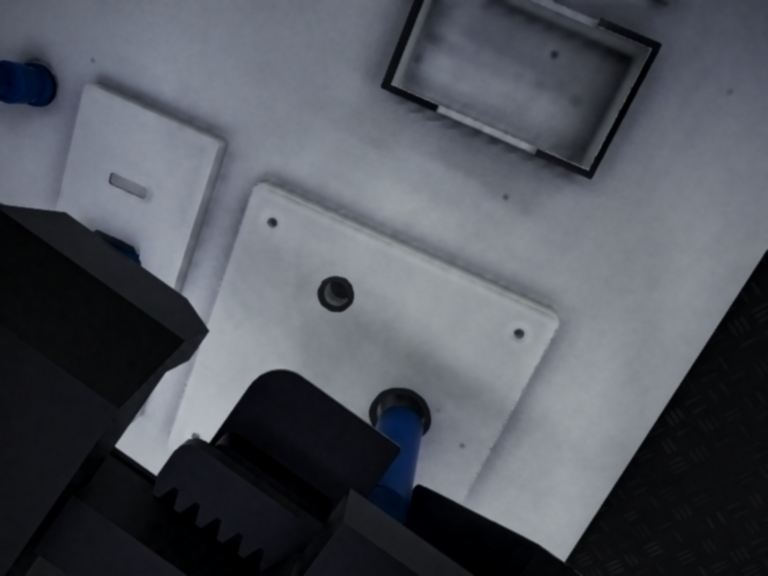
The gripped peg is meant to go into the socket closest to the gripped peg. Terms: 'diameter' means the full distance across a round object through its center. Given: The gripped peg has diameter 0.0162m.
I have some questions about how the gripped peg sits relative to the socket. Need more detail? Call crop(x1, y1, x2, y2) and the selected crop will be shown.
crop(310, 386, 500, 576)
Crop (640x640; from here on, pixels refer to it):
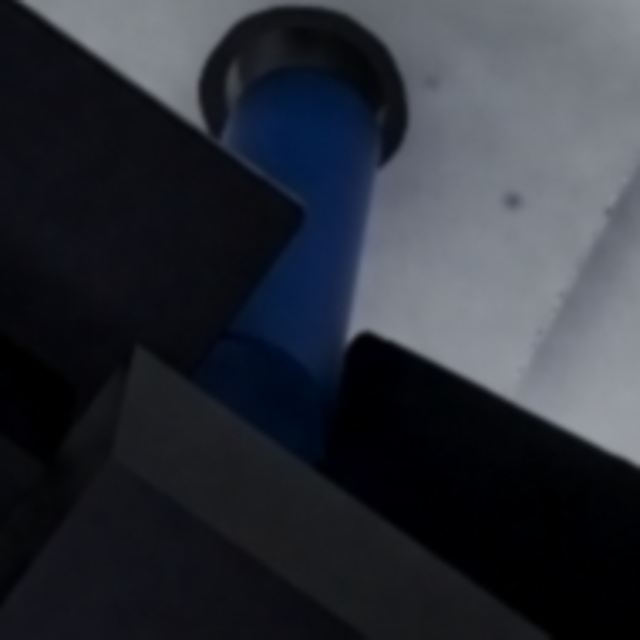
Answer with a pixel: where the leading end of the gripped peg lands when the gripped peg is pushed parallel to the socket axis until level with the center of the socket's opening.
(306, 127)
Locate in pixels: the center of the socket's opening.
(304, 100)
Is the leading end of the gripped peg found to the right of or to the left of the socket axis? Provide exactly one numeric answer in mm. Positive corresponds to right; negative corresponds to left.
+1.0
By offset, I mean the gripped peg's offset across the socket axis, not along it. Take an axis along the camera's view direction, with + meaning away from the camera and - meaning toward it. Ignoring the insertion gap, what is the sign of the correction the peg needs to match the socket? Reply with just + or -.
-
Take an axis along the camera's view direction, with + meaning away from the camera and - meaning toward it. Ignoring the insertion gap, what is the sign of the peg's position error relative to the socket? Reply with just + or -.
+
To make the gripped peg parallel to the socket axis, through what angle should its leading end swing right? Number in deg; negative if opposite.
+0.5
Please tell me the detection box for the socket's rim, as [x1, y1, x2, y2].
[224, 26, 385, 173]
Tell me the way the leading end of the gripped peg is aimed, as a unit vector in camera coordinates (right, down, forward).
[0.15, -0.25, 0.96]
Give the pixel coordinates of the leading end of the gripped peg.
(304, 135)
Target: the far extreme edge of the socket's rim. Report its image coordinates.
(285, 170)
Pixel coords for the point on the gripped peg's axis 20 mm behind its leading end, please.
(279, 235)
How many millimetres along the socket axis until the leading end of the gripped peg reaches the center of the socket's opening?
1.7 mm
